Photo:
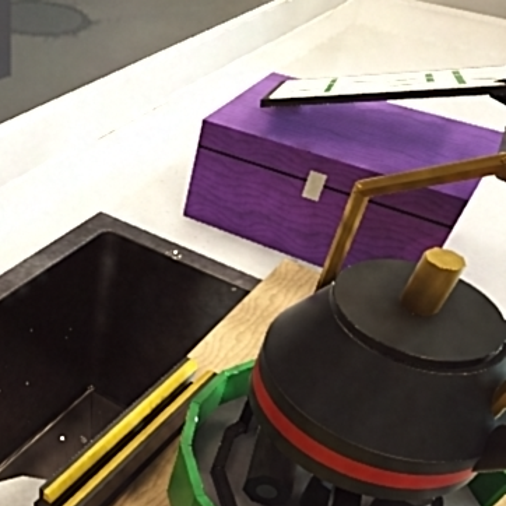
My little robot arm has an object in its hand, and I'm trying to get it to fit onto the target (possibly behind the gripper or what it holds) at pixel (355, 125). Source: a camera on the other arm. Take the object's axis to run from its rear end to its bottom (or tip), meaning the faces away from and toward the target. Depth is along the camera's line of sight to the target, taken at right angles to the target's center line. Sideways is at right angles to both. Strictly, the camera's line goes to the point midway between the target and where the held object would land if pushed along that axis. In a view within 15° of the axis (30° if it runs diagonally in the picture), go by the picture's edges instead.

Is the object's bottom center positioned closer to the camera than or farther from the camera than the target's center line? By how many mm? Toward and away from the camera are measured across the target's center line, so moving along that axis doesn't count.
Hard to tell from this view: somewhere between 10.0 mm closer and 4.0 mm farther. A closer look or another angle would help.

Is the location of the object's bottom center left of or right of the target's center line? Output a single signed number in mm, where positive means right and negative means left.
+15.6

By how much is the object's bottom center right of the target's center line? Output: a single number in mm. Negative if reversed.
+15.6

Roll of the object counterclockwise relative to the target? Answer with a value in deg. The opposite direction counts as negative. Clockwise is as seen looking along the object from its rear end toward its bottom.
+12

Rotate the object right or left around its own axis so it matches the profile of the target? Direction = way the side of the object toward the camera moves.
Left

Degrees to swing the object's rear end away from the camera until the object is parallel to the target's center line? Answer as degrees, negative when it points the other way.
-10

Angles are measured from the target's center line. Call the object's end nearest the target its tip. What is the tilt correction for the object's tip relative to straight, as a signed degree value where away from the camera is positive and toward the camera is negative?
+10°

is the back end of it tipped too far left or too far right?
left

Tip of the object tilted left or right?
Right
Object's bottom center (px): [390, 89]
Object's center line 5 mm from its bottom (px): [392, 82]
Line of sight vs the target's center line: 71°
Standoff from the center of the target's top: 34.4 mm
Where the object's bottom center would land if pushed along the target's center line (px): [372, 133]
